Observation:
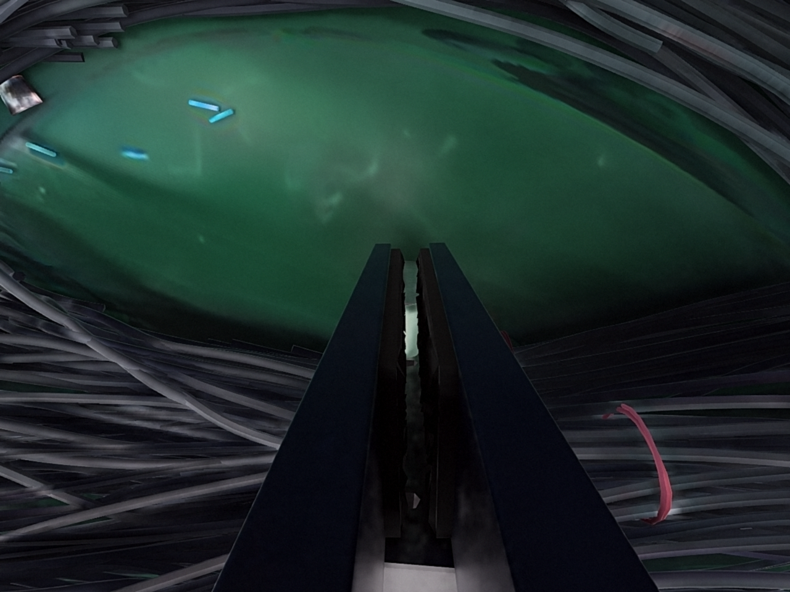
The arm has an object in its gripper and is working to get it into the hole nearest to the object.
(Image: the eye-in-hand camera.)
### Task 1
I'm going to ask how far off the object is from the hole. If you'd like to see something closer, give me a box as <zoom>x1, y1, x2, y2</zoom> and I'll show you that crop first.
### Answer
<zoom>350, 300, 450, 400</zoom>
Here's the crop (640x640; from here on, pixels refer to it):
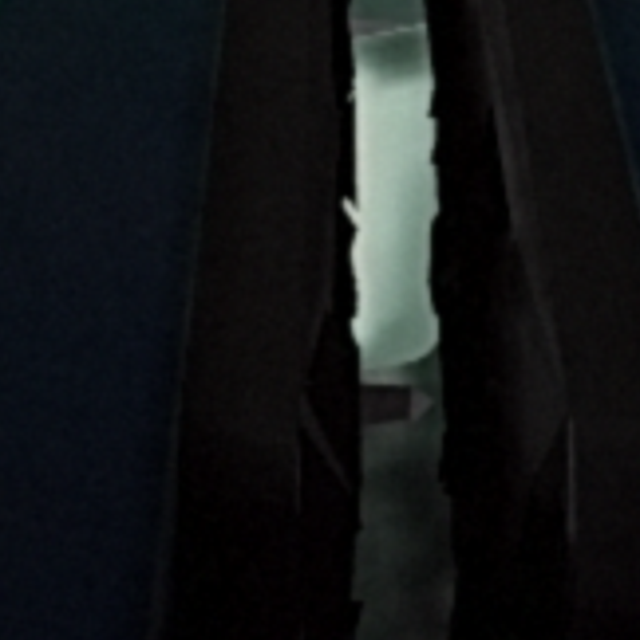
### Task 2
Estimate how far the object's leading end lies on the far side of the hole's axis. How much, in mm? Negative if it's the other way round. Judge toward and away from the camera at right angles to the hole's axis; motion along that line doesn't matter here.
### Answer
2.0
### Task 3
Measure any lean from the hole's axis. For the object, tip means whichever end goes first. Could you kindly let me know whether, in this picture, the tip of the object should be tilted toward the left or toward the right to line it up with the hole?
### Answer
The tip should be tilted toward the left.
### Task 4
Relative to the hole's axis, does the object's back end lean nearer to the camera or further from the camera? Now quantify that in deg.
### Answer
0.0°
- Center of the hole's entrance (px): [366, 403]
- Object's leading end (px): [385, 376]
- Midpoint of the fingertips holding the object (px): [386, 1]
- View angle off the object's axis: 62.0°
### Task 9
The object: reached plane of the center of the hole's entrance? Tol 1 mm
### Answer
Yes
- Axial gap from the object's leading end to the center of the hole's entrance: 0.1 mm
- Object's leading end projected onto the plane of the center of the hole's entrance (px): [385, 378]
